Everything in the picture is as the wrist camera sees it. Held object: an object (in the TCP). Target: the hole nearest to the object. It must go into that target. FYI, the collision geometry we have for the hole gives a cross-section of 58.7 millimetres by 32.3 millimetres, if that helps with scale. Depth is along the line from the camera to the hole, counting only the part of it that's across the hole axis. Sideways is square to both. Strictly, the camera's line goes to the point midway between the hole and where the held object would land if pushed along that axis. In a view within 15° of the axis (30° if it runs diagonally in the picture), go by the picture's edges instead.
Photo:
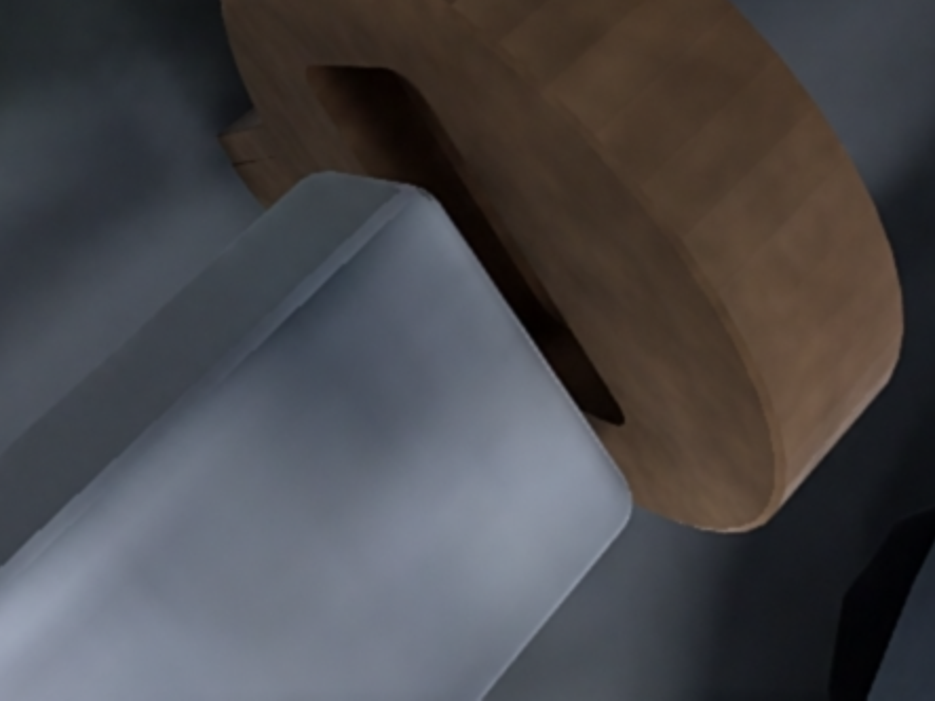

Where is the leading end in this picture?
[483, 326]

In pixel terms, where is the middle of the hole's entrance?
[460, 243]

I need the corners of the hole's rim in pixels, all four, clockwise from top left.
[293, 62], [406, 68], [639, 437], [500, 374]

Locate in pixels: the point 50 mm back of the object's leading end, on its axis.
[197, 625]

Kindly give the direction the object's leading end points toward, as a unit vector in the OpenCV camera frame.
[0.70, -0.62, 0.36]

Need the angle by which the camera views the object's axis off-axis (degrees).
72 degrees

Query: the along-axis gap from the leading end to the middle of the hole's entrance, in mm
5.4 mm

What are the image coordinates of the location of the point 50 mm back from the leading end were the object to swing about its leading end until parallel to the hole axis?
[185, 611]

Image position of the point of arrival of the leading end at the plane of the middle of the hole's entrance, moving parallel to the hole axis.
[512, 298]

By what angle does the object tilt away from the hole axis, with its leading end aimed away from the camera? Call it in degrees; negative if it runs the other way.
1

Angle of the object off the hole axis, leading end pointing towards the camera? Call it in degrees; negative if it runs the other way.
-1

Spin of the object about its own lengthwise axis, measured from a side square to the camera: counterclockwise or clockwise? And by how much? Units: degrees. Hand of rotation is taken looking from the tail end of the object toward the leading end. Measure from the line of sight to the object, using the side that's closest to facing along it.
clockwise, 32 degrees

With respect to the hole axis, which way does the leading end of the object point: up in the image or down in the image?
up

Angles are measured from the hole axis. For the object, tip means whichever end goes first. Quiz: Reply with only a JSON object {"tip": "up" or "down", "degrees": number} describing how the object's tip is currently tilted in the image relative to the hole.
{"tip": "up", "degrees": 2}

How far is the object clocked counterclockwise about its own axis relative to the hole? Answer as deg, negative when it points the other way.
-1

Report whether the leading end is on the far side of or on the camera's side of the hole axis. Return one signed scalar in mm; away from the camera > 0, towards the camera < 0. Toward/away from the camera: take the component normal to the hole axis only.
-0.3
